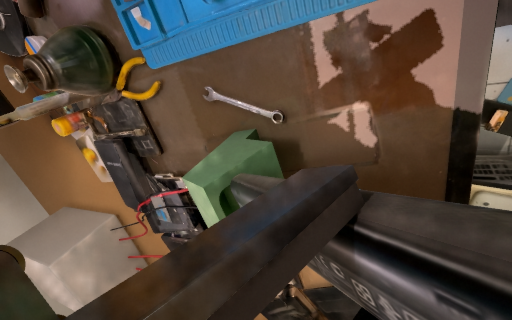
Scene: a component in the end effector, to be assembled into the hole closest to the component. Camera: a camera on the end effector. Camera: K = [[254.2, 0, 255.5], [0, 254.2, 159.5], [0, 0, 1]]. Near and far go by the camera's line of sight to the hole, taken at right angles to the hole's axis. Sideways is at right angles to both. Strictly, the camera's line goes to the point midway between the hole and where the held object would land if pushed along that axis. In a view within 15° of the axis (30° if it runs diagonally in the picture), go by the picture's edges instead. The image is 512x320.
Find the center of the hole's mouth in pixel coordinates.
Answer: x=234, y=210
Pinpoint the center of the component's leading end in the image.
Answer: x=247, y=199
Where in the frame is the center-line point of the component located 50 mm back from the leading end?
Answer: x=269, y=210
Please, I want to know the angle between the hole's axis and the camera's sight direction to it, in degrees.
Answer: 37.8°
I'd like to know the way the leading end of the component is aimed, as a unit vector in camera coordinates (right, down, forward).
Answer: [-0.33, 0.01, 0.95]
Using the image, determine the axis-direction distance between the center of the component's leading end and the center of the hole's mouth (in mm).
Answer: 11 mm
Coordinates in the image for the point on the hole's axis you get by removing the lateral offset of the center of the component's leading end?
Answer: x=241, y=214
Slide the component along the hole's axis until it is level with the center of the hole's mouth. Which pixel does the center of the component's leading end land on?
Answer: x=240, y=196
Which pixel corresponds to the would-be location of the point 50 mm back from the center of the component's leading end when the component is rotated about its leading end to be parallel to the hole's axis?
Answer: x=289, y=218
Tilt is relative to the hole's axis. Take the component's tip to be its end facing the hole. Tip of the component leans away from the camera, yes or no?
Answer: Yes
